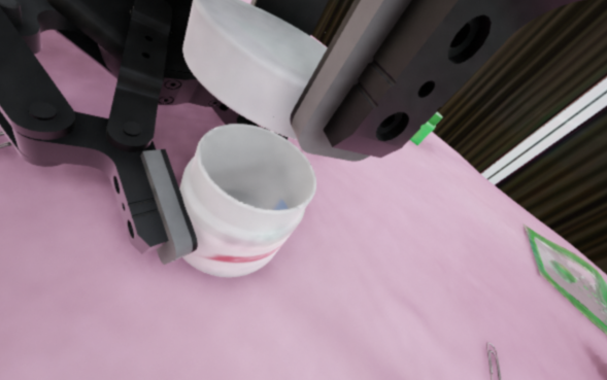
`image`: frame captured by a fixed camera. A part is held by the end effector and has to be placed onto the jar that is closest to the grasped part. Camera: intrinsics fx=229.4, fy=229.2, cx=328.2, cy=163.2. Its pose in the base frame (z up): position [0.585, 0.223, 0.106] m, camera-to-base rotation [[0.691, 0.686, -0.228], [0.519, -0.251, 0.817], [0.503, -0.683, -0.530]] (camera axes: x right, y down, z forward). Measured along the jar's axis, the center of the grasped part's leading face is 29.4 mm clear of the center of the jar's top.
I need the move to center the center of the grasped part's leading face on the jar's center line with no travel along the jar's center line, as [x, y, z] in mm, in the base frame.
[5.0, 1.9, 0.0]
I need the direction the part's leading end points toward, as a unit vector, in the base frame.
[0.00, -0.01, -1.00]
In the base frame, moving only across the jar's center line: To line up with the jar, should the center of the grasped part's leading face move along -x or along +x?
+x
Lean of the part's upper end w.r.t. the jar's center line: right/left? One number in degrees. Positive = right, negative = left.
0
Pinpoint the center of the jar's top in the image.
[264, 161]
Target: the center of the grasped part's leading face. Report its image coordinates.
[283, 88]
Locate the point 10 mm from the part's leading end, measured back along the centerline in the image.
[297, 59]
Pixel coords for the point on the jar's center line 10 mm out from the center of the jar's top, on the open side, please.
[274, 142]
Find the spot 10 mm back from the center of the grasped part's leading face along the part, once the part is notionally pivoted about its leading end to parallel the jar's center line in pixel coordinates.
[297, 59]
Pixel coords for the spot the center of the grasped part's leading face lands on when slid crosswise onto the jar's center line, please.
[297, 98]
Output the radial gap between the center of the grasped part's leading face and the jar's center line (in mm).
5.3
